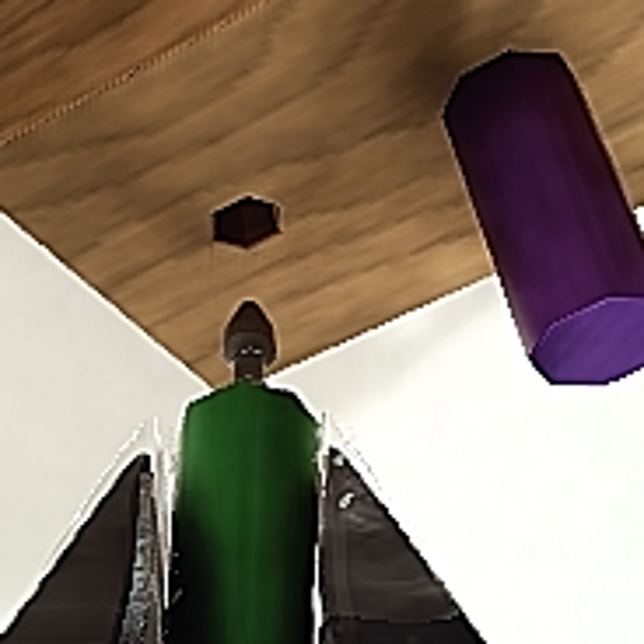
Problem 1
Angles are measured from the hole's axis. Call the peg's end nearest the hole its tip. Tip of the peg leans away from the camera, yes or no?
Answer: Yes
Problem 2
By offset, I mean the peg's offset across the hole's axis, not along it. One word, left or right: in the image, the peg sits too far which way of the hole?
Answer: left
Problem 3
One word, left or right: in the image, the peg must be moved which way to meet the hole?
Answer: right
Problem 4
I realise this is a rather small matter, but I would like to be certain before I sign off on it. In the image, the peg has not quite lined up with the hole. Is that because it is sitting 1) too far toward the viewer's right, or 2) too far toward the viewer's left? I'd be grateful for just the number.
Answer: 2
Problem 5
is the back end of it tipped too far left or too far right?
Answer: left
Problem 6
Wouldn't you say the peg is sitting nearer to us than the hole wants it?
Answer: No
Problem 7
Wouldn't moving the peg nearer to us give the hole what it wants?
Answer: Yes
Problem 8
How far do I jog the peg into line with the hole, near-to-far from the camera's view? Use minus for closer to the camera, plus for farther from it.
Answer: -3.8 mm
